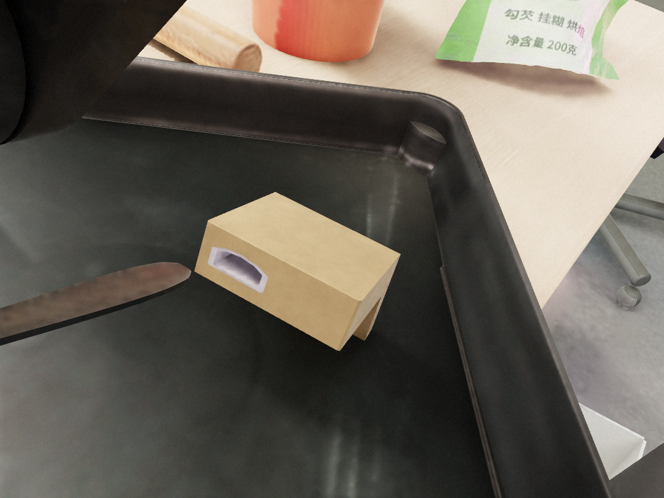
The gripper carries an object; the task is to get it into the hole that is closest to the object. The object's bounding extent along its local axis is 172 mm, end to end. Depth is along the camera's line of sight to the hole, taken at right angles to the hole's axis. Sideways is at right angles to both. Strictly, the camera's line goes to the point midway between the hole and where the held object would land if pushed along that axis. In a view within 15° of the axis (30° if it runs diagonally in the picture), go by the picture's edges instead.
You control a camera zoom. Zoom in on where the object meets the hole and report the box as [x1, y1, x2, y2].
[50, 110, 320, 380]
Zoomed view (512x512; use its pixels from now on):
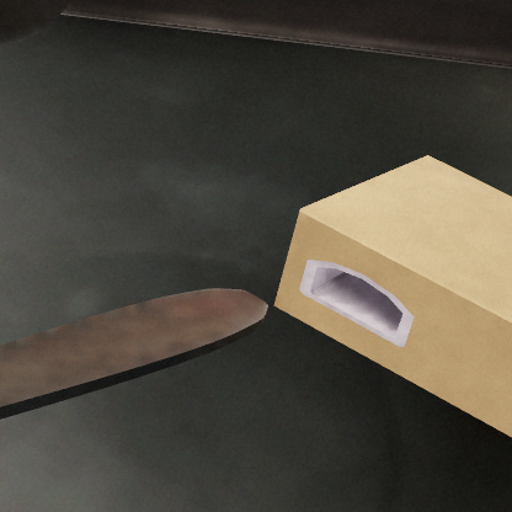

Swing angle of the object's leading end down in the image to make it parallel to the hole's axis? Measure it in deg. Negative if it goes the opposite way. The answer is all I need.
-6

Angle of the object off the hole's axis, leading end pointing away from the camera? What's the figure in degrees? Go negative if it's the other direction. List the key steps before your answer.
If it were straight, the object would be seen about 42° from end-on
It's seen about 34° from end-on
Its tail end leans 42 - 34 = 8° closer to the camera, so its leading end points farther from the camera
Answer: 8

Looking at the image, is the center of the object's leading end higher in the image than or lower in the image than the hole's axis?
higher

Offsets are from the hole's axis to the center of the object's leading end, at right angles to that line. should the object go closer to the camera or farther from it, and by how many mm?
closer to the camera, 7.9 mm

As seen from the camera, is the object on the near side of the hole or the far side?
far
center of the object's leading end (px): x=252, y=301
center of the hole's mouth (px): x=357, y=297
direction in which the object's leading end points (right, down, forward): [0.30, -0.13, 0.95]
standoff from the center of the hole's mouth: 10.4 mm
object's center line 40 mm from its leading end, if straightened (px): x=16, y=424
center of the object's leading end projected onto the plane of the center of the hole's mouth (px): x=295, y=278
